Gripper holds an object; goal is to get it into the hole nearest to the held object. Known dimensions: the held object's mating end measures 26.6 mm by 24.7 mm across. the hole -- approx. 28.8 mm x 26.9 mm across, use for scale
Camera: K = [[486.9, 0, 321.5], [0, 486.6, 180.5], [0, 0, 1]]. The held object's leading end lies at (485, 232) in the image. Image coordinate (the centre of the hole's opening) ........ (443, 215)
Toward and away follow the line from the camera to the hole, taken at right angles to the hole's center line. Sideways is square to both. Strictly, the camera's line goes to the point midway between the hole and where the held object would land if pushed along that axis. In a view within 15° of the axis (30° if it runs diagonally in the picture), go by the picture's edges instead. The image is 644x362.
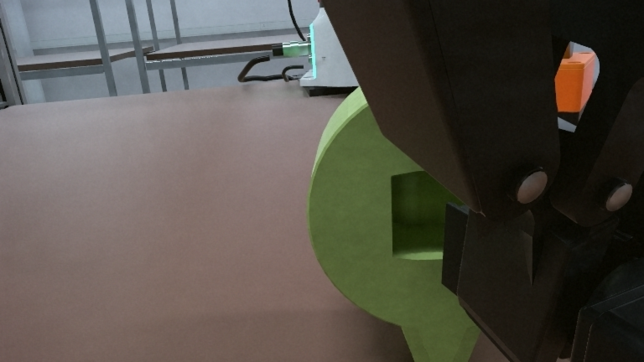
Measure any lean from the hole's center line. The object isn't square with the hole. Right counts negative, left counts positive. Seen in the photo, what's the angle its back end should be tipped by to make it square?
22°
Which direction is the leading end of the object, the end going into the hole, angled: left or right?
left
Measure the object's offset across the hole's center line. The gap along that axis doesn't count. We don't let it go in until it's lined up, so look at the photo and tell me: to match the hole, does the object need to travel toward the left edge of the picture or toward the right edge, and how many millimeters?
Toward the left edge, 7 mm
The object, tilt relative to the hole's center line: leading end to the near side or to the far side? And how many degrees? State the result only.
near side, 16 deg
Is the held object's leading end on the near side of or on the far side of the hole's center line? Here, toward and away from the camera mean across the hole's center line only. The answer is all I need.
far side
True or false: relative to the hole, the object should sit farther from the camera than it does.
False
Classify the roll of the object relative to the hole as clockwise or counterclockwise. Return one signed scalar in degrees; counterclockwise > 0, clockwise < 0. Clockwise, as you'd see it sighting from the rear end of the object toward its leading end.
-1
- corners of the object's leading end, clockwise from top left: (445, 202), (529, 181), (519, 258), (440, 283)
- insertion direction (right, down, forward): [0.05, -0.32, 0.94]
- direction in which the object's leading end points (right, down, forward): [-0.41, -0.32, 0.85]
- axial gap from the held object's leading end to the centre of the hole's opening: 0.010 m
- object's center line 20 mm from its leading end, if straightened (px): (508, 270)
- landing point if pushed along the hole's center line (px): (475, 217)
